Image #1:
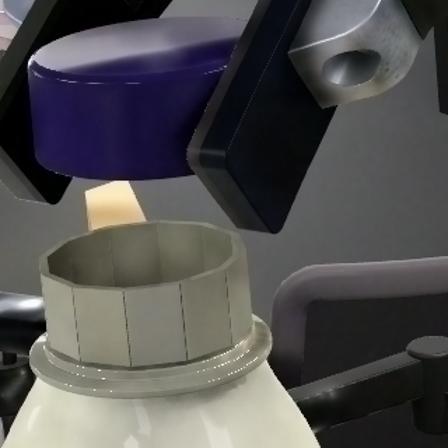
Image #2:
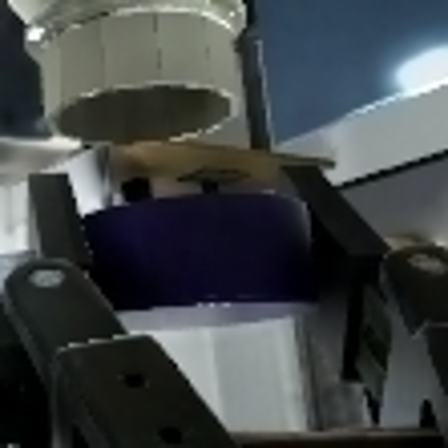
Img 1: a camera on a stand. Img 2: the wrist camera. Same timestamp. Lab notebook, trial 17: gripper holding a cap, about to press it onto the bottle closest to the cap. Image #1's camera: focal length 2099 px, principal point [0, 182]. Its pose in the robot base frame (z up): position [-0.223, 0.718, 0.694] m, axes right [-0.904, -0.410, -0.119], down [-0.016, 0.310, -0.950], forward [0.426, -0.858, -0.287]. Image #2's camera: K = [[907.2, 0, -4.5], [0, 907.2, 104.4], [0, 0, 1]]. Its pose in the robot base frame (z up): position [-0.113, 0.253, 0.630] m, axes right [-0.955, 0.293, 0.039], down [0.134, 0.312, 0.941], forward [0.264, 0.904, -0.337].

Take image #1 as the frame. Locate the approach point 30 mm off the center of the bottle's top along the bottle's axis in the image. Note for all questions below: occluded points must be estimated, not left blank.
[123, 81]
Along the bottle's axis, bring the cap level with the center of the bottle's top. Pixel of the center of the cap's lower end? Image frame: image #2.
[171, 113]
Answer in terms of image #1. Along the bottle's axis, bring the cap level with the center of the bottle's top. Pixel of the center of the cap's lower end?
[170, 254]
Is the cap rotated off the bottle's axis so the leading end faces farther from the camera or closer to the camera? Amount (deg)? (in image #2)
0 degrees
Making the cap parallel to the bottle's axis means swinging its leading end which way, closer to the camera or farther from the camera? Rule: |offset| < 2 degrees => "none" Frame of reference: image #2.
none
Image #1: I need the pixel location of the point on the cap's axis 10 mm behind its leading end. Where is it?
[153, 86]
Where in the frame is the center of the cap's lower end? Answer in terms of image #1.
[159, 144]
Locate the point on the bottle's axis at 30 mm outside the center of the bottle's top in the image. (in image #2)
[159, 284]
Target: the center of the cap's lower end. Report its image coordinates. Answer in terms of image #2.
[183, 218]
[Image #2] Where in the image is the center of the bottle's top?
[142, 117]
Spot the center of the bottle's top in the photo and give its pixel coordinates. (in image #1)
[141, 253]
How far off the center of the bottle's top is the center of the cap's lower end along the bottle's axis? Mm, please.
19 mm
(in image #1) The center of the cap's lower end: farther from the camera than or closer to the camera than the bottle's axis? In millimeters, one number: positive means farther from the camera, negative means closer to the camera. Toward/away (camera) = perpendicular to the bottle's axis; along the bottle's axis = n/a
-2
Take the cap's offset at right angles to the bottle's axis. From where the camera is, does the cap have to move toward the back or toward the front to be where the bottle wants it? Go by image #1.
back
